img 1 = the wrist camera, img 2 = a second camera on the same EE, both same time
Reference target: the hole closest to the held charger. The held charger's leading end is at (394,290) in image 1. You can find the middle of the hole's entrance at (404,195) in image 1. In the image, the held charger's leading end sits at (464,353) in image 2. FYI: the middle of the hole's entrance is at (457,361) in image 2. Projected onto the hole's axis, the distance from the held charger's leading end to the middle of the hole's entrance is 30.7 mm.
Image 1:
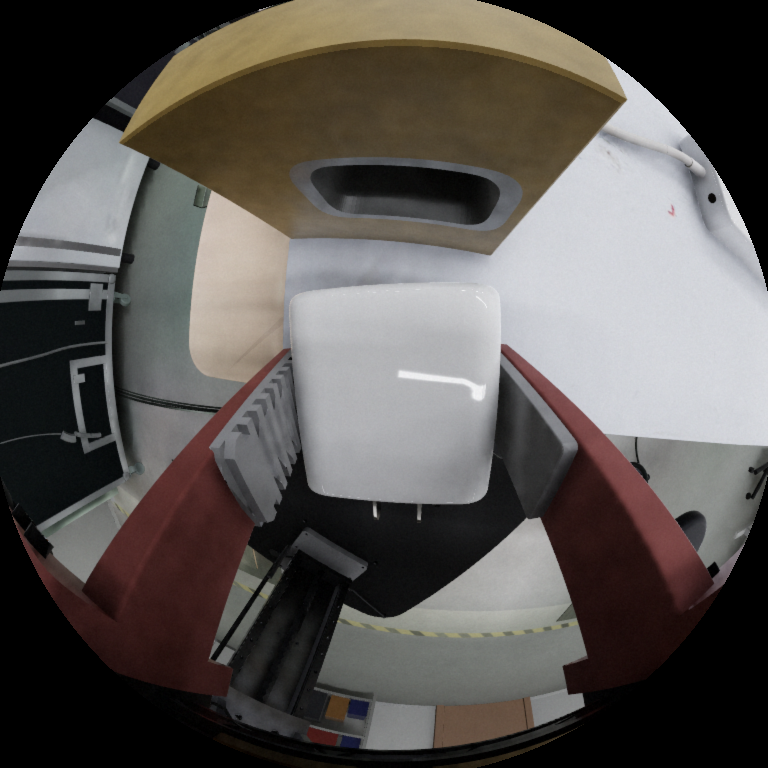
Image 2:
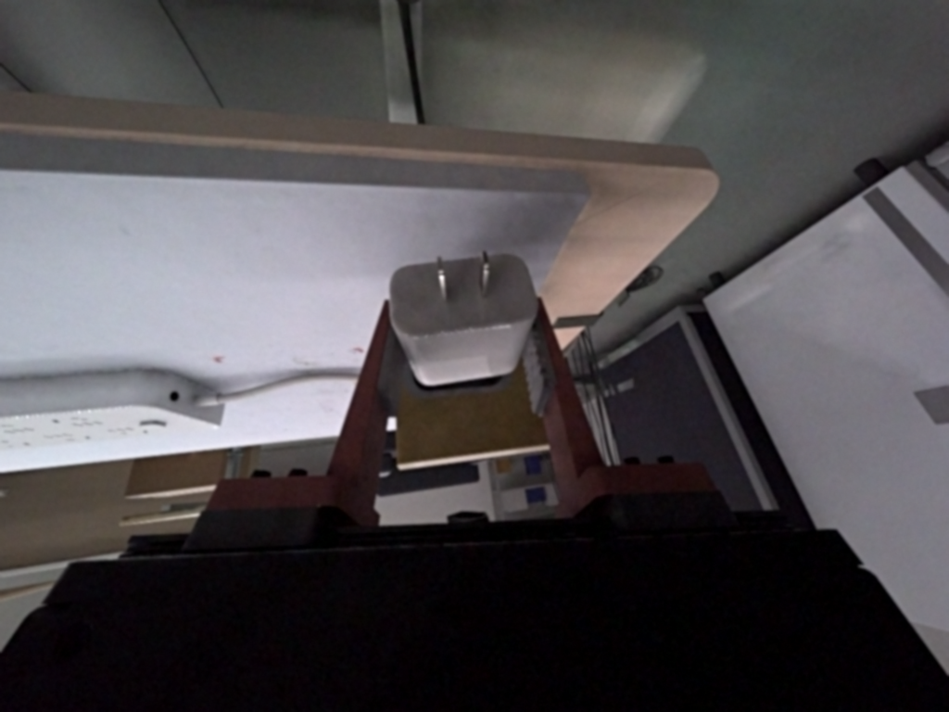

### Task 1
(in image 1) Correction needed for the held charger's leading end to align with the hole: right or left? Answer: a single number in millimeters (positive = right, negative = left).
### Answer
-0.8
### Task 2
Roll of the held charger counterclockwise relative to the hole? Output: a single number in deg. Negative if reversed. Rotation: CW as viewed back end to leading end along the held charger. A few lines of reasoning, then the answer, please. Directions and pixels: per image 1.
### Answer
Across its leading end, its midline runs from (305,298) to (490,290)
Matched to the hole, that would run from (304,297) to (490,290)
So it's rolled about 1° counterclockwise
Answer: +1
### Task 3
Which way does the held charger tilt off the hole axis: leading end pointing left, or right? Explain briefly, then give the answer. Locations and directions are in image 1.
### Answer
Leading end at (394,290)
50 mm back along its center line: (398,478)
If it were straight, that would be at (368,478)
The difference has a component of 29.6 px right
At about 3.58 px/mm, that's 29.6 / 3.58 = 8.3 mm
Its back end leans asin(8.3 / 50) = 10° that way, so its leading end points left
Answer: Left
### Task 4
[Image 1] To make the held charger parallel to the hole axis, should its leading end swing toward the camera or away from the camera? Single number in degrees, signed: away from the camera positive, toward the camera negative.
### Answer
0
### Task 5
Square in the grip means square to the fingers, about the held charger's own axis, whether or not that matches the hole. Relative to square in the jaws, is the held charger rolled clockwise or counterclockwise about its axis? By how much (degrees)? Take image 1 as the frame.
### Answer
Counterclockwise, 8°
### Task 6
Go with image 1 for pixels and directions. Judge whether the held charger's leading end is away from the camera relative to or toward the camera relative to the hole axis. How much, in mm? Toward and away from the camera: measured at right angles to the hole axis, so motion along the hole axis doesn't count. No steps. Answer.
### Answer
Toward, 8.3 mm
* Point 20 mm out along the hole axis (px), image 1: (395,257)
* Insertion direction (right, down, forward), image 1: [0.13, -0.97, -0.20]
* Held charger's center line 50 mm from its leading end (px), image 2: (462,288)
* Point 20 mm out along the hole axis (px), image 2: (462,347)
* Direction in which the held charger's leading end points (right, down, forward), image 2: [-0.02, 0.41, 0.91]
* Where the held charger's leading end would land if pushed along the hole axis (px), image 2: (456,375)
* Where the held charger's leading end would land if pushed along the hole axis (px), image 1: (409,182)
